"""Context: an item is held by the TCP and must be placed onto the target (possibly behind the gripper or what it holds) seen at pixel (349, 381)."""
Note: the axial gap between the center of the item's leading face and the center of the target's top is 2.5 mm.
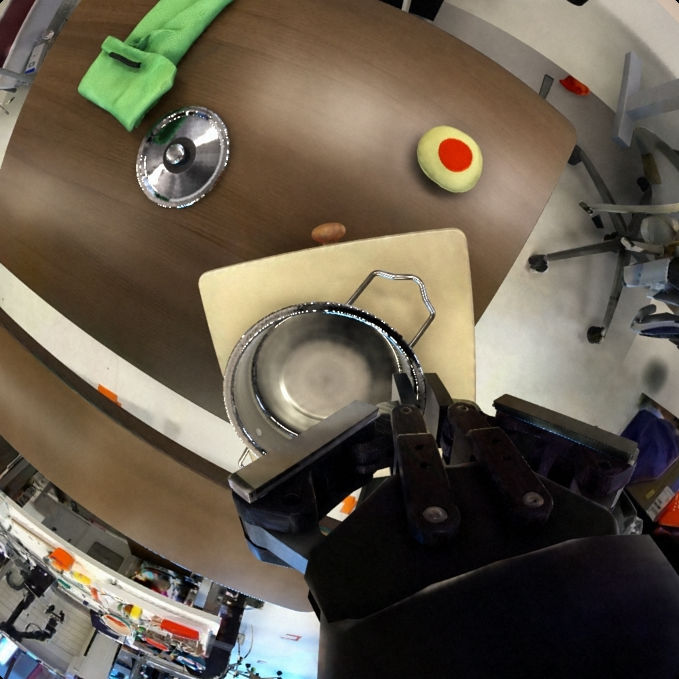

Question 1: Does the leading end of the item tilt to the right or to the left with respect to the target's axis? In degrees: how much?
0 degrees
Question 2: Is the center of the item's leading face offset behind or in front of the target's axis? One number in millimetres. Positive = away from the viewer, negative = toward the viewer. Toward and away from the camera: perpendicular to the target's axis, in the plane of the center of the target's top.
-1.0
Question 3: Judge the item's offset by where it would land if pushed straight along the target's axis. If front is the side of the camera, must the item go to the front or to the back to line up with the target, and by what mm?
To the back, 1.0 mm.
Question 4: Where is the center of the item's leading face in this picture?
(326, 379)
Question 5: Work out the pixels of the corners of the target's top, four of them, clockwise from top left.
(193, 276), (466, 227), (474, 460), (262, 488)
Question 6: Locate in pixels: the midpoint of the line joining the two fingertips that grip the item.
(413, 391)
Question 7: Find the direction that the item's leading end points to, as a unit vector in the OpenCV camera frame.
[0.03, -0.30, 0.95]
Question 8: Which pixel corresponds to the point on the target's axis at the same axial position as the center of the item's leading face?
(349, 383)
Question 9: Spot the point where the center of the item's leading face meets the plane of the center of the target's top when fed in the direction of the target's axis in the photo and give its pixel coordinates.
(326, 377)
